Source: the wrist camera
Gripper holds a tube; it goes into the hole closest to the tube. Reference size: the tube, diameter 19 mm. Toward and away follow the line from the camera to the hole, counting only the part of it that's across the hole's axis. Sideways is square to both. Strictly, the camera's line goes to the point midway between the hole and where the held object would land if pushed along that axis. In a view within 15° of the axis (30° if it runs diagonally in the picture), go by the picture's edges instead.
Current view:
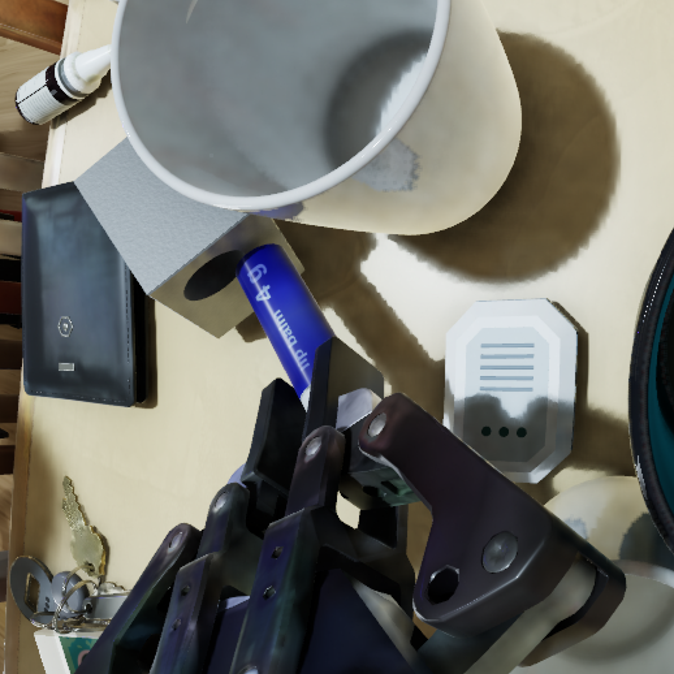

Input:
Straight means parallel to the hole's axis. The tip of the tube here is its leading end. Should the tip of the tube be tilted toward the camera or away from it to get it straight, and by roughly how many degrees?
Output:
Toward the camera, 12°
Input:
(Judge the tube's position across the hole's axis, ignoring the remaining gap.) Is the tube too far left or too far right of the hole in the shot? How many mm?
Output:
Right, 14.8 mm
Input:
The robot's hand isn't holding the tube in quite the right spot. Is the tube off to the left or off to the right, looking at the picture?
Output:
It's off to the right.
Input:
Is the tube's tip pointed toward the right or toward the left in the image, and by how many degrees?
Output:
Toward the right, 8°
